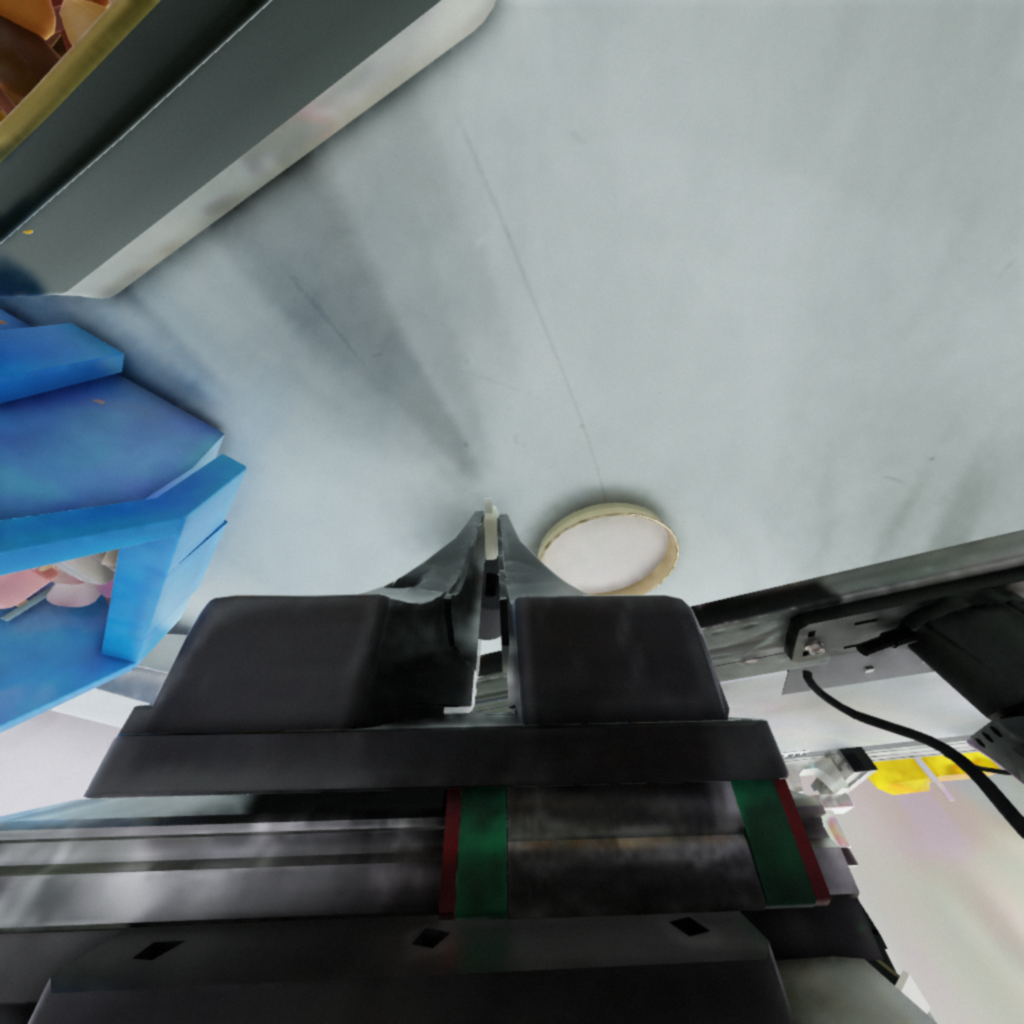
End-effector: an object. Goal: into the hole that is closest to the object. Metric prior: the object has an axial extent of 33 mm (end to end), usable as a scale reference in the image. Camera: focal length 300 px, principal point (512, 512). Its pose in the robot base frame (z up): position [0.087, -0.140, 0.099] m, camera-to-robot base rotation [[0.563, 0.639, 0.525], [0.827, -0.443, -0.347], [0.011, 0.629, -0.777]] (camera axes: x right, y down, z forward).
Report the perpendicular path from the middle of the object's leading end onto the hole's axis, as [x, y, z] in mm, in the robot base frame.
[2.1, 2.2, 1.5]
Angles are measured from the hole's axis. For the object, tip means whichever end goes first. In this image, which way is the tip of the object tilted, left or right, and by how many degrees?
Right, 10 degrees
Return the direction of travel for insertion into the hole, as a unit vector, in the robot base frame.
[0.72, -0.69, 0.00]
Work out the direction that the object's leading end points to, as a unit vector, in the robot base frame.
[0.81, -0.57, 0.15]
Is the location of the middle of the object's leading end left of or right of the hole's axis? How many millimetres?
left, 3.2 mm
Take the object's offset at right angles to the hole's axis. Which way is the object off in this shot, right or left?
It's off to the left.
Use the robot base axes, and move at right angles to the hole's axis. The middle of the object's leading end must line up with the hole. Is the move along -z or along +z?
+z
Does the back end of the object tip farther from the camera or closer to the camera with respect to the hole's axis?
farther
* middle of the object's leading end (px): (492, 555)
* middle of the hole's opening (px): (492, 584)
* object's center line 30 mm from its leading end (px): (490, 504)
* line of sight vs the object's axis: 51°
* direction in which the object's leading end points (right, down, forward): [-0.01, 0.86, 0.51]
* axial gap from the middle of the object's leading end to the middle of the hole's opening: 22.0 mm
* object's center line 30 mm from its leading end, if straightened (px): (500, 510)
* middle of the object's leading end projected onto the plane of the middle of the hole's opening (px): (487, 581)
